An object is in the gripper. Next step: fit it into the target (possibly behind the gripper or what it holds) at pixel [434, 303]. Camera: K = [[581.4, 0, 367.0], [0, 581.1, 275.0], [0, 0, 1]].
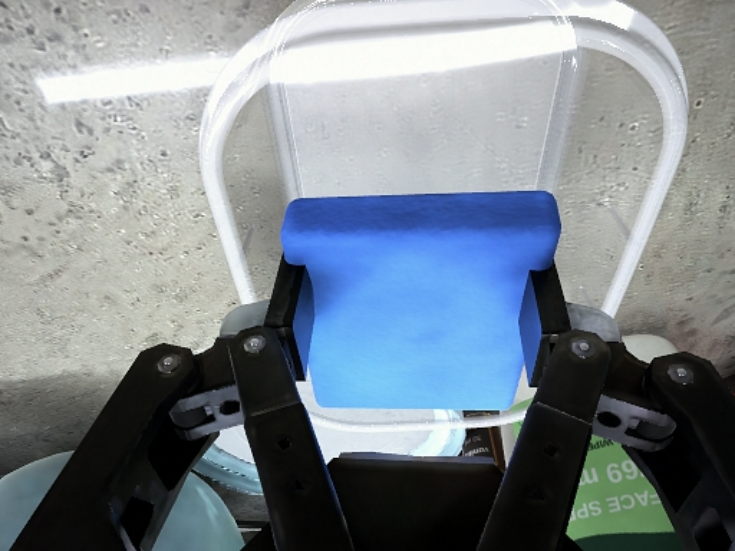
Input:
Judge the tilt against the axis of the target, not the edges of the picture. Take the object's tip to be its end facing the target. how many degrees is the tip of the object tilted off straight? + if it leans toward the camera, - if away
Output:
-2°
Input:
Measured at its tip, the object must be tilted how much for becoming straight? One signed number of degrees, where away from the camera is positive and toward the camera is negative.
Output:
-2°
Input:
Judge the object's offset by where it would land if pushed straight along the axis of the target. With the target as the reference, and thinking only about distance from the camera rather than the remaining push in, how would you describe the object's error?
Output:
Closer to the camera than the target
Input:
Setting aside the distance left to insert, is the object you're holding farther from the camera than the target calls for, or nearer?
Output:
Nearer
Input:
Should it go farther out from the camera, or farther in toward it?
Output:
Farther out from the camera, 11 mm.
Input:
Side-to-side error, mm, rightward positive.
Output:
-6 mm
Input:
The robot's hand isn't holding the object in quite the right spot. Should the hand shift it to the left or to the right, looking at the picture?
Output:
It should shift it to the right.
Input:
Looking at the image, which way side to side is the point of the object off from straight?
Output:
Right
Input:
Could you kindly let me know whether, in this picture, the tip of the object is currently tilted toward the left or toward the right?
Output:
The tip is tilted toward the right.
